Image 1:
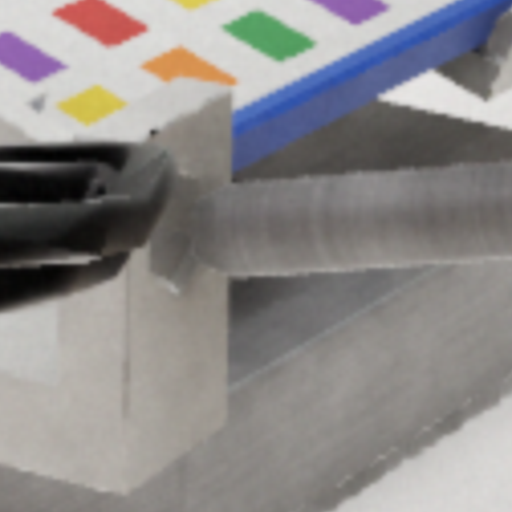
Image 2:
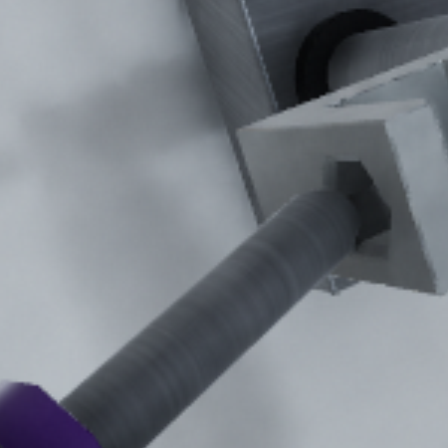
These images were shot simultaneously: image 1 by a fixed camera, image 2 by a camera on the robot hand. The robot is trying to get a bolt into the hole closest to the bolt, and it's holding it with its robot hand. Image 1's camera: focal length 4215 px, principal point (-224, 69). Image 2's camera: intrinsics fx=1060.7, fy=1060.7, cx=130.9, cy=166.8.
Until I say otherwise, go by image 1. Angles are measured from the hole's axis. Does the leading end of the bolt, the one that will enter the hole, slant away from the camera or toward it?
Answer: toward
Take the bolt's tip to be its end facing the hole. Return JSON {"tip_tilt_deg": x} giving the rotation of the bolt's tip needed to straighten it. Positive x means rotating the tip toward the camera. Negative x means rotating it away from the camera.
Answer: {"tip_tilt_deg": -7}
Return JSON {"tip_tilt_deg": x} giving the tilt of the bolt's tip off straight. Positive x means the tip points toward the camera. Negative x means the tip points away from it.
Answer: {"tip_tilt_deg": 7}
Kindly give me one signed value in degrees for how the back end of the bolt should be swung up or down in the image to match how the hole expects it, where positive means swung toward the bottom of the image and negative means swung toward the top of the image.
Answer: +16°
